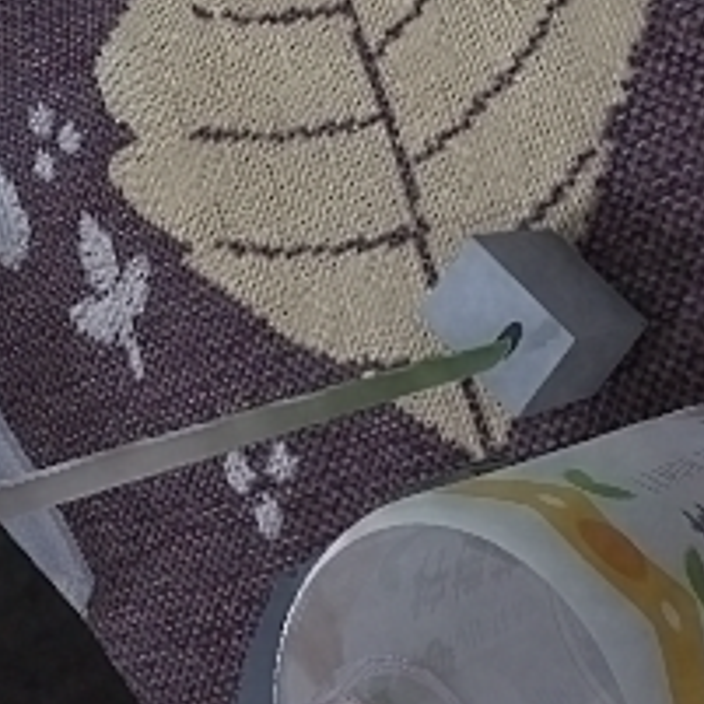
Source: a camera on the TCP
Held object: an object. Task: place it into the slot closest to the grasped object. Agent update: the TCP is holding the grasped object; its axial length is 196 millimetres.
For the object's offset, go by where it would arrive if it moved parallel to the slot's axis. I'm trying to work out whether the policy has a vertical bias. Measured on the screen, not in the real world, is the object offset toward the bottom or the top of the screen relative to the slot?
Bottom
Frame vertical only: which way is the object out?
Toward the bottom
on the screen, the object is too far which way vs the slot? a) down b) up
a
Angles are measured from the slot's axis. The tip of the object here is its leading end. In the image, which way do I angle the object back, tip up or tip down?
Tip down
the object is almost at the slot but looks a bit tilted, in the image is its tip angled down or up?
its tip is angled up.
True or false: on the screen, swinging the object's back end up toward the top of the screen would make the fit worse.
False
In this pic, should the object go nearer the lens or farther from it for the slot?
Farther
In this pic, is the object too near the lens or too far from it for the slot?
Too near
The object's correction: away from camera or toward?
Away from the camera.
